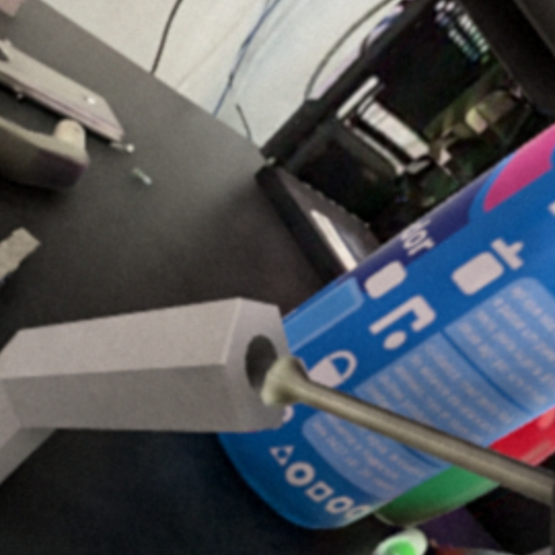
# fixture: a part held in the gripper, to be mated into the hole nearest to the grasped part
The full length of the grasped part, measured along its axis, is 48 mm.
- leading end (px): (277, 379)
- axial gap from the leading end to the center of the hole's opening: 2.4 mm
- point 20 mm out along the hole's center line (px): (436, 355)
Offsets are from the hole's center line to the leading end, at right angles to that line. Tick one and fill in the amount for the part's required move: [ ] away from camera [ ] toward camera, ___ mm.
Away from camera, 1.0 mm
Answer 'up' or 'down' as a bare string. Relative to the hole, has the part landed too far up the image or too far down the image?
down
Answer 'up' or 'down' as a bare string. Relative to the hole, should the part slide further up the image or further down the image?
up
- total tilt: 25 degrees
